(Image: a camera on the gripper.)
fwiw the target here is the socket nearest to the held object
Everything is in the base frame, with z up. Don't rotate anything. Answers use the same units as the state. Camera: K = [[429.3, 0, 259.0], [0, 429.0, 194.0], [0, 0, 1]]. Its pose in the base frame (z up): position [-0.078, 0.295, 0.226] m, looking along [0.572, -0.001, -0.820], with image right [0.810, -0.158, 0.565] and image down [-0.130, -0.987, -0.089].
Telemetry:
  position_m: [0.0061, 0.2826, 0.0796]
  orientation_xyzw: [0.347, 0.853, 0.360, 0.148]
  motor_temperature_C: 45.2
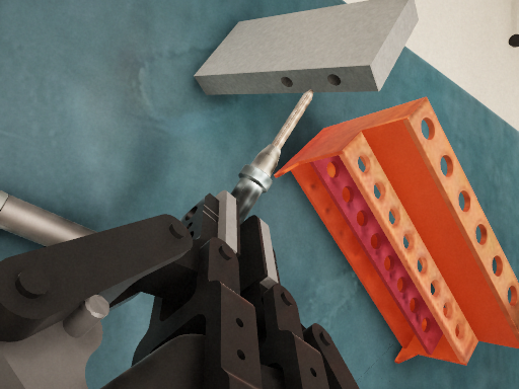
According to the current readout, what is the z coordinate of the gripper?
0.0796 m

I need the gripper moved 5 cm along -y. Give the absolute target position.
[0.0061, 0.2326, 0.0796]

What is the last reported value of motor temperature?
45.2 C

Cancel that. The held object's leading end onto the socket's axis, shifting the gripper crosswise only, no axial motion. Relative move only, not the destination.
[0.0027, -0.0029, 0.0058]
